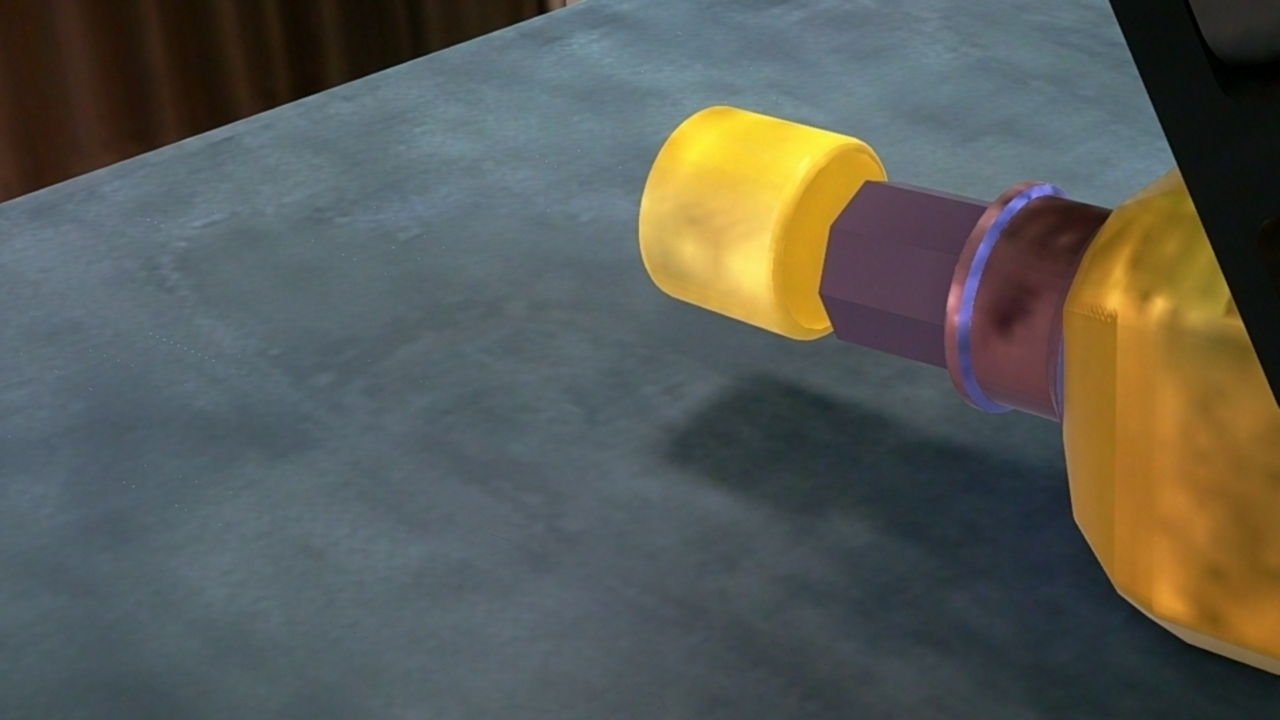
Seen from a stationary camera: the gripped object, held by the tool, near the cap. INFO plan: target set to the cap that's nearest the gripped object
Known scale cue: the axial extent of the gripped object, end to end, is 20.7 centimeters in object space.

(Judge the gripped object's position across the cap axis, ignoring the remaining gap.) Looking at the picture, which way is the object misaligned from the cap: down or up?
Down
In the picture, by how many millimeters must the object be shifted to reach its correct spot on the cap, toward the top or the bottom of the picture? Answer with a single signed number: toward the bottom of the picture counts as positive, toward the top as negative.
-1.1 mm
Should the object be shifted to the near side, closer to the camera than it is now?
Yes
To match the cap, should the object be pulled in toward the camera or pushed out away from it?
Pulled in
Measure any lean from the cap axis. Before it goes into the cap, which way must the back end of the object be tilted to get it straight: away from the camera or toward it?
The back end must be tilted 1.9° away from the camera.
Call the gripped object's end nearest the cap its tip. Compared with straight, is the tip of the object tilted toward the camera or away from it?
The tip is tilted 1.9° away from the camera.
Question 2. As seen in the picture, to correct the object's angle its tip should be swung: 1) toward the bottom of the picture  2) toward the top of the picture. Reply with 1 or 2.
2
